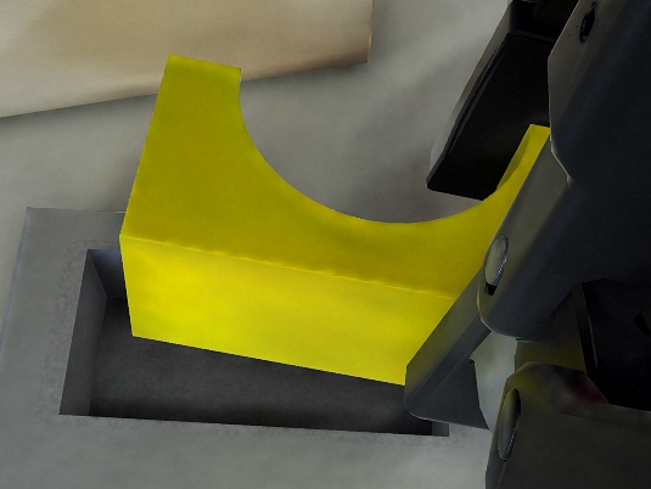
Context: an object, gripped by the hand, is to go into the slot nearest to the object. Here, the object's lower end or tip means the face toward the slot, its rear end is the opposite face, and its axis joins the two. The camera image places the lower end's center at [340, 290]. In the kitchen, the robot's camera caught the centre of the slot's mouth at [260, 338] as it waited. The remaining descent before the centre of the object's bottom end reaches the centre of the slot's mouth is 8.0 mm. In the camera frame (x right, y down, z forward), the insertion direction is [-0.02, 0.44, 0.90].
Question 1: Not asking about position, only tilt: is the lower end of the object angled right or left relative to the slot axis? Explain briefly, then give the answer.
Lower end at [340, 290]
30 mm back along its center line: [372, 193]
If it were straight, that would be at [351, 196]
The difference has a component of 21.6 px right
At about 7.57 px/mm, that's 21.6 / 7.57 = 2.9 mm
Its rear end leans asin(2.9 / 30) = 6° that way, so its lower end points left
So: Left
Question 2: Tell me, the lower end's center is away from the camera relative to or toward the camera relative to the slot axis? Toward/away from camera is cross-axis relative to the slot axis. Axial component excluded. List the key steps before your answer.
Lower end at [340, 290], slot at [260, 338]
Gap along the axis ≈ 8.0 mm
Pushed straight in, it lands at [338, 310]
Its miss has a component of 29.9 px away from the camera
Scale that way ≈ 5.57 px/mm
Offset = 29.9 / 5.57 = 5.4 mm
So: Away
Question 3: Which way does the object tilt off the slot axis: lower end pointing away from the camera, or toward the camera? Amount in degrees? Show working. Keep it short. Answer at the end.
Lower end at [340, 290]
30 mm back along its center line: [372, 193]
If it were straight, that would be at [351, 196]
The difference has a component of 4.1 px away from the camera
At about 6.55 px/mm, that's 4.1 / 6.55 = 0.6 mm
Its rear end leans asin(0.6 / 30) = 1° that way, so its lower end points toward the camera
So: Toward, 1°
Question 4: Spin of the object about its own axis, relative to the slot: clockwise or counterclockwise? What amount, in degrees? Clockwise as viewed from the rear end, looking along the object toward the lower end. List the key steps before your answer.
Across its lower end, its midline runs from [153, 256] to [525, 325]
Matched to the slot, that would run from [149, 272] to [525, 308]
So it's rolled about 6° clockwise
So: Clockwise, 6°
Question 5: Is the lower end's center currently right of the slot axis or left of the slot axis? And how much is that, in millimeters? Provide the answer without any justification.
Right, 12.7 mm
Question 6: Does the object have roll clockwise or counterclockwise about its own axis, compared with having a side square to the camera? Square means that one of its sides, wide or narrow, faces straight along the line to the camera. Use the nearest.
Counterclockwise
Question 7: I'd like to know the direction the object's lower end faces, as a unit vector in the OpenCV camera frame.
[-0.12, 0.45, 0.88]
